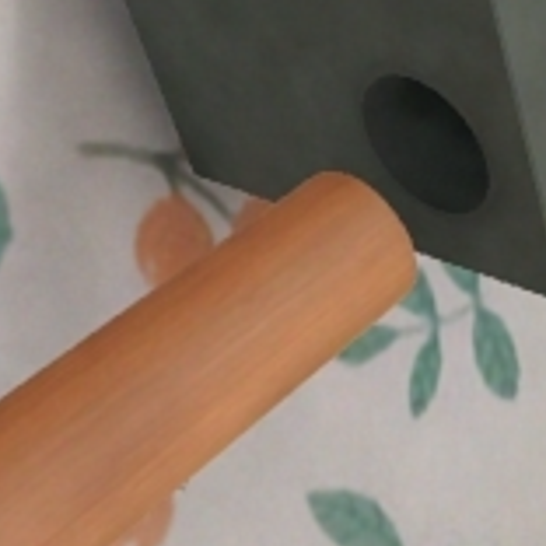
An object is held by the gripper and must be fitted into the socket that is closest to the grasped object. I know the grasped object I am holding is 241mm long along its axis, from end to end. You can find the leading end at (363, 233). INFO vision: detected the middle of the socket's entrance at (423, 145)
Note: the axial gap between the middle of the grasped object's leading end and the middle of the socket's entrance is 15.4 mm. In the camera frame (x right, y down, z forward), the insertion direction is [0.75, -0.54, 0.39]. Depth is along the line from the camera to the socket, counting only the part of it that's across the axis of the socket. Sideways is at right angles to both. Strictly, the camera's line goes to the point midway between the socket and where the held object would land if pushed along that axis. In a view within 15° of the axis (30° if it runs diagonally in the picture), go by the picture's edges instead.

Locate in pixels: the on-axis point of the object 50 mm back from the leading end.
(146, 400)

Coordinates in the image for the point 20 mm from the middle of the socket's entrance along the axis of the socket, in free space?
(345, 209)

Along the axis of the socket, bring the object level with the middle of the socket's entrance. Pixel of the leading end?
(421, 185)

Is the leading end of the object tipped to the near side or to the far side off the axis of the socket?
Far side

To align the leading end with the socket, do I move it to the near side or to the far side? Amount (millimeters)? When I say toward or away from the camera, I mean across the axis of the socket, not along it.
Near side, 8.7 mm

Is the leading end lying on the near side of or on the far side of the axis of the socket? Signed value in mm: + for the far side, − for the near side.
8.7

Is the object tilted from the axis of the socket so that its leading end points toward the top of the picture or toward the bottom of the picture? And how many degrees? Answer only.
Down, 1.7°

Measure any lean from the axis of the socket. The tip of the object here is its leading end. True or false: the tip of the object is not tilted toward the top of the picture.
True

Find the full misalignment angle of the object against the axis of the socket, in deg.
2.6°
